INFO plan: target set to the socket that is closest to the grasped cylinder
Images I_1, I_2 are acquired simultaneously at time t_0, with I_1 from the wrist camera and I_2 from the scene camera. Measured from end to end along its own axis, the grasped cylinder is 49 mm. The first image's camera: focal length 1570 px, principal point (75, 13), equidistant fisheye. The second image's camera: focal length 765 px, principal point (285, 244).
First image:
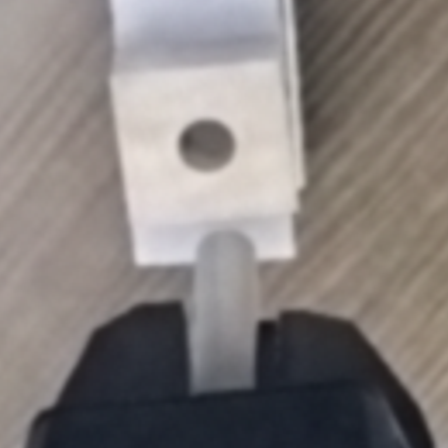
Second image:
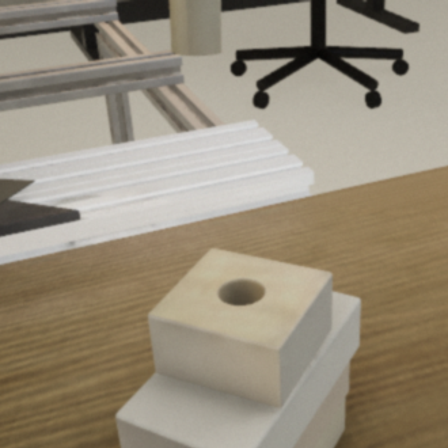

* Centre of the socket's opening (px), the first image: (206, 146)
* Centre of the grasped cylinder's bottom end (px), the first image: (225, 255)
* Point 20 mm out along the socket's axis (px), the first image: (204, 192)
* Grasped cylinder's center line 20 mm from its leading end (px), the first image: (228, 338)
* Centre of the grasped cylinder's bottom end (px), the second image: (196, 51)
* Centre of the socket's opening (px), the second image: (241, 291)
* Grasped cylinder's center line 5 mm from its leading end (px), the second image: (195, 22)
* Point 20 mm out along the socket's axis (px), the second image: (236, 206)
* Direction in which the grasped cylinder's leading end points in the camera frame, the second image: [-0.01, 0.92, 0.39]
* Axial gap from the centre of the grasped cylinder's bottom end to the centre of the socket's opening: 51.3 mm
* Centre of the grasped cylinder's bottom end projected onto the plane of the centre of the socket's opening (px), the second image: (216, 296)
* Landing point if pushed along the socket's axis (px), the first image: (227, 125)
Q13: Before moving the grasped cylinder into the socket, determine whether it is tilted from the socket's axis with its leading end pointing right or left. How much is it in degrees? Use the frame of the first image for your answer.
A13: Left, 2 degrees
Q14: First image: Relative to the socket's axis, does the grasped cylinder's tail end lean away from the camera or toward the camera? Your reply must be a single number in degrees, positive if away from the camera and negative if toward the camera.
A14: +7
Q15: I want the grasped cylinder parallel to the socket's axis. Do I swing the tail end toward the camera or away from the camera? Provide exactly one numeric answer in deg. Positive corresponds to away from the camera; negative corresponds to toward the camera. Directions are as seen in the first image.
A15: -7
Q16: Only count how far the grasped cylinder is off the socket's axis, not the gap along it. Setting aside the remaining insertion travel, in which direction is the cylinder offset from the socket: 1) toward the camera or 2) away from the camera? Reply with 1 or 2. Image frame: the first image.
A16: 1
